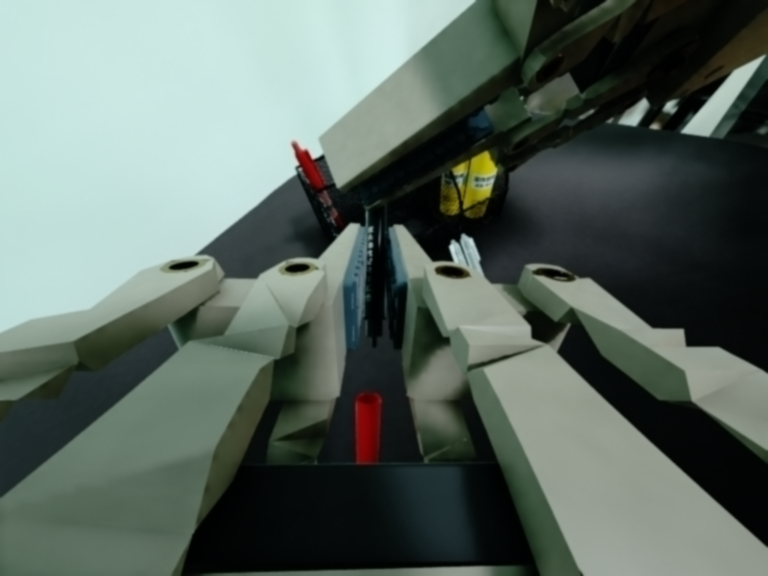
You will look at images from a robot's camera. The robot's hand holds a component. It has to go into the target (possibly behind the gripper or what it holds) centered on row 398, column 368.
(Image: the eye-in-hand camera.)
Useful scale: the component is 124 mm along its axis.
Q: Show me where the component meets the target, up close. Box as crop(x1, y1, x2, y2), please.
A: crop(260, 260, 440, 440)
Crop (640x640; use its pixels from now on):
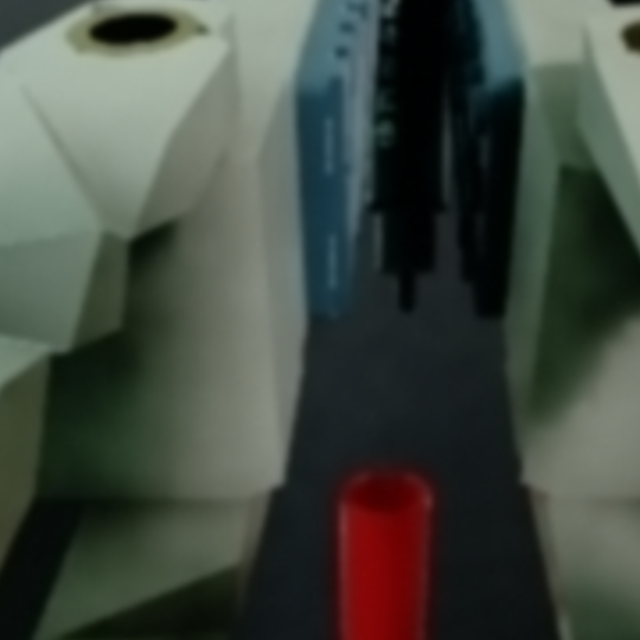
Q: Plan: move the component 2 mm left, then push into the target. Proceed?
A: No. Tilt the component's tail end 21° towards the camera, pivoting on its leading end. Then make that move, and push it straight in.
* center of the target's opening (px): (384, 493)
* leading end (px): (405, 313)
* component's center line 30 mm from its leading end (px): (410, 60)
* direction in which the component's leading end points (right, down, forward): [0.00, 0.93, -0.36]
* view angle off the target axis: 64°
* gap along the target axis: 20 mm
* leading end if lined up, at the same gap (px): (387, 312)
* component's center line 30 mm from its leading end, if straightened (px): (409, 37)
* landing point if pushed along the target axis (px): (403, 494)
